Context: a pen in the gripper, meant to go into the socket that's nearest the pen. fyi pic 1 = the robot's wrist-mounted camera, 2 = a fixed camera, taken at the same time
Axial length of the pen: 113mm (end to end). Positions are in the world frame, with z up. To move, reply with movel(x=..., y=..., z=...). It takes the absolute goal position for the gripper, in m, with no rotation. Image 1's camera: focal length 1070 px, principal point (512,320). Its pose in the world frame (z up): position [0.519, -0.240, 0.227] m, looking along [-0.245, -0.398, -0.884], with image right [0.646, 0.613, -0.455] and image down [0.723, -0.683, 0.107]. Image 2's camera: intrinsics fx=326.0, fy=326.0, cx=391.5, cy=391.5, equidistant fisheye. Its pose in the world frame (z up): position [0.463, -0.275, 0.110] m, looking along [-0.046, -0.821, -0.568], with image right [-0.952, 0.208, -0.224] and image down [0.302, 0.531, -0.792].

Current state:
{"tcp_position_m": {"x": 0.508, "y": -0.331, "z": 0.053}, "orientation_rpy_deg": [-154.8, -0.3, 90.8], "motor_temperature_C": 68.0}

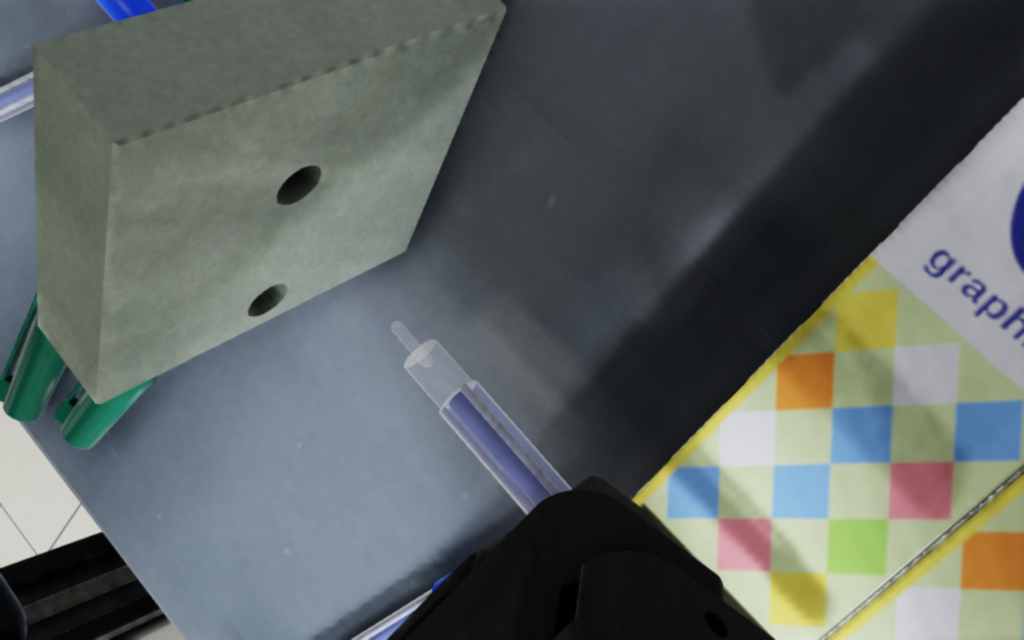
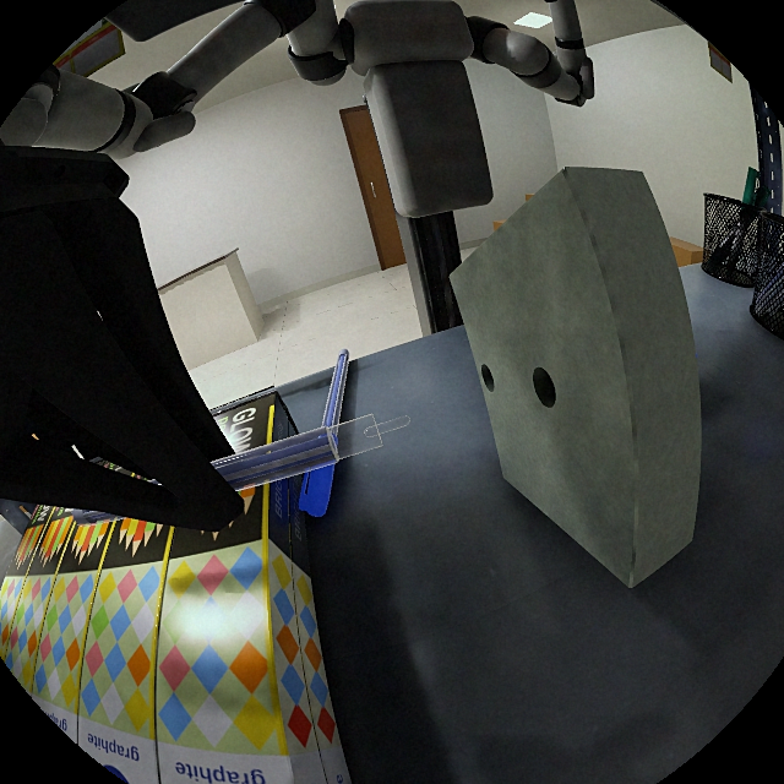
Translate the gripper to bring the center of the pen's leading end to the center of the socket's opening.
movel(x=0.475, y=-0.328, z=0.051)
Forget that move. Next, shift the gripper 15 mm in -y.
movel(x=0.508, y=-0.346, z=0.053)
